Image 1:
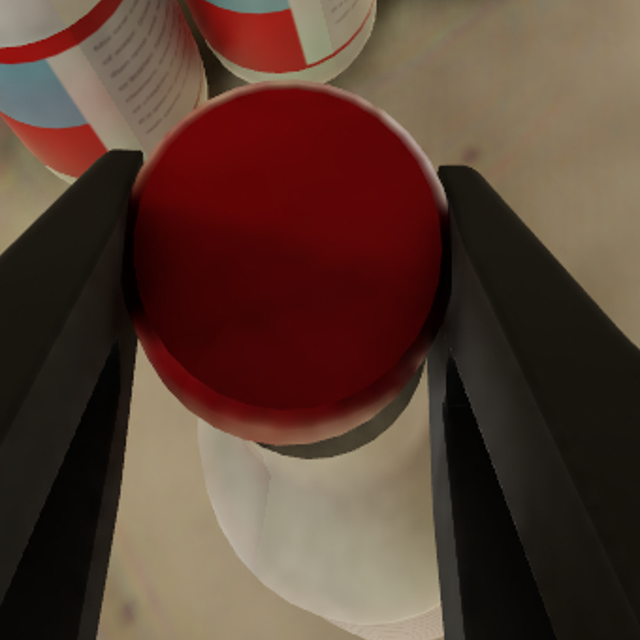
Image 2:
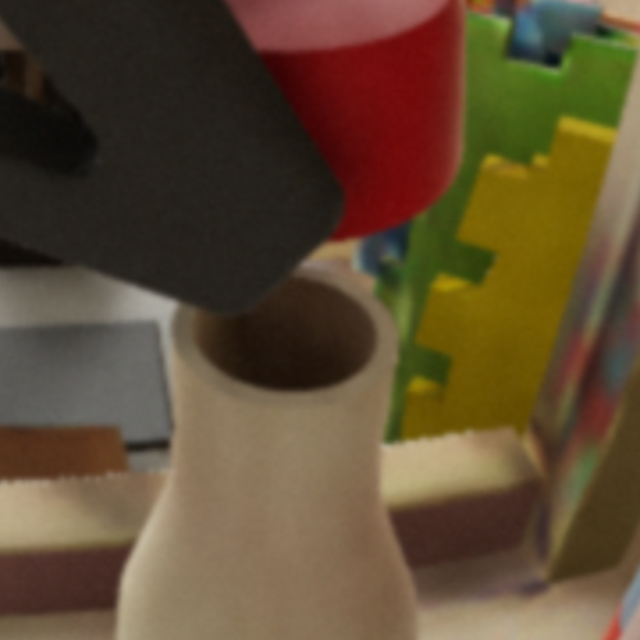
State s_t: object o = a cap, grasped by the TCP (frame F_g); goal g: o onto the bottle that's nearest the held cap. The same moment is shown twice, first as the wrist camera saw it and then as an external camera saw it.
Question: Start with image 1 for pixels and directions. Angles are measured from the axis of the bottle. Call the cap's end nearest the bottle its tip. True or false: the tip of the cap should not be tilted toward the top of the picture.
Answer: True

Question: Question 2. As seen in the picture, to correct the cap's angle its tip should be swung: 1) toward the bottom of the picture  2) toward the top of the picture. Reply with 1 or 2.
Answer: 1

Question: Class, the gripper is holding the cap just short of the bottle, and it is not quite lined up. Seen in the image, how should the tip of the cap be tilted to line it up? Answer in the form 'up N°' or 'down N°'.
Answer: down 5°

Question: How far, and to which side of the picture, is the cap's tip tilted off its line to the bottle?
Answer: 8° to the left

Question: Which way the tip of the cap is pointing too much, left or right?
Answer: It points too much to the left.

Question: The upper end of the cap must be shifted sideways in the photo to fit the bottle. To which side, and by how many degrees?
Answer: Left, 8°
